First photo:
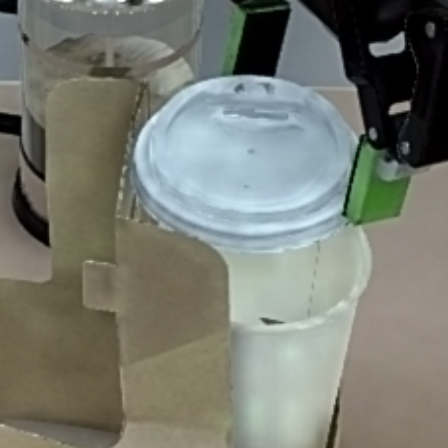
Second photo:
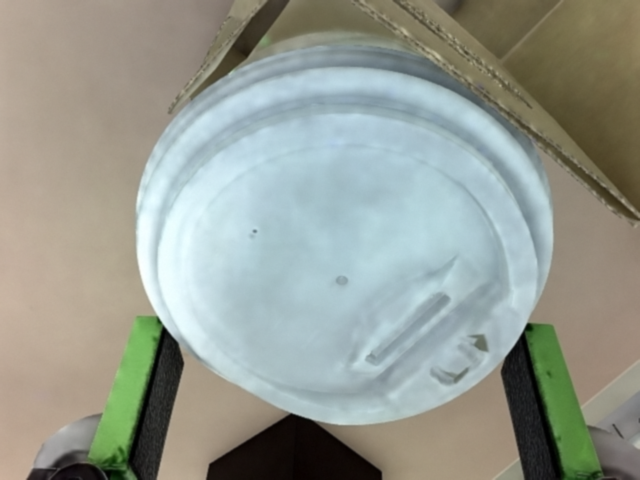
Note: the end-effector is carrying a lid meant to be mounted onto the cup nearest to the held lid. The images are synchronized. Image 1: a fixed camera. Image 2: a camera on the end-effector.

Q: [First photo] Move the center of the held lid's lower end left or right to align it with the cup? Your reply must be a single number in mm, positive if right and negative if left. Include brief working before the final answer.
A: Leading end at [249, 172], cup at [260, 250]
Gap along the axis ≈ 44.4 mm
Pushed straight on, it lands at [244, 256]
Its miss has a component of 15.9 px left
Scale that way ≈ 2.5 px/mm
Offset = 15.9 / 2.5 = 6.4 mm
Answer: 6.4
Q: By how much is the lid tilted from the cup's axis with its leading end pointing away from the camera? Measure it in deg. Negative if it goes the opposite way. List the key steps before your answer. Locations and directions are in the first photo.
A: Leading end at [249, 172]
10 mm back along its center line: [250, 152]
If it were straight, that would be at [250, 152]
The difference has a component of 0.1 px towards the camera
At about 1.66 px/mm, that's 0.1 / 1.66 = 0.1 mm
Its back end leans asin(0.1 / 10) = 1° that way, so its leading end points away from the camera
Answer: 1
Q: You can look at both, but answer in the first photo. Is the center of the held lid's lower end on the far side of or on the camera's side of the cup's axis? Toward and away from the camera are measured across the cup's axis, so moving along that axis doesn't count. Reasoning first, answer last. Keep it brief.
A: The first photo: leading end at [249, 172], cup at [260, 250]
The second photo: leading end at [341, 252], cup at [339, 187]
Let g be the gap along the axis, d the offset away from the first photo's camera, and s the offset to the right in the first photo
s ≈ -6.4 mm
In the first photo it looks 29.8 mm out along the axis: 0.74 g + 0.67 d = 29.8
In the second photo it looks 0.1 mm across the axis (right is positive): 0.82 d - 0.58 s = 0.1
Solving: g = 44.3 mm, d = -4.4 mm
Answer: camera's side
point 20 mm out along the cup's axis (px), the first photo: [262, 213]
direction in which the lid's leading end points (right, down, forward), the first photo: [-0.02, 0.77, 0.64]
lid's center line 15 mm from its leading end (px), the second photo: [341, 294]
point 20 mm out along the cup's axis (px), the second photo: [340, 223]
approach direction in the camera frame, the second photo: [0.02, -0.56, 0.83]
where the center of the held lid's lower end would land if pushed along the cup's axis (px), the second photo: [339, 163]
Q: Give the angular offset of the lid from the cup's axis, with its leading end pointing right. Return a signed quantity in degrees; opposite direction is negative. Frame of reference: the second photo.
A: 1
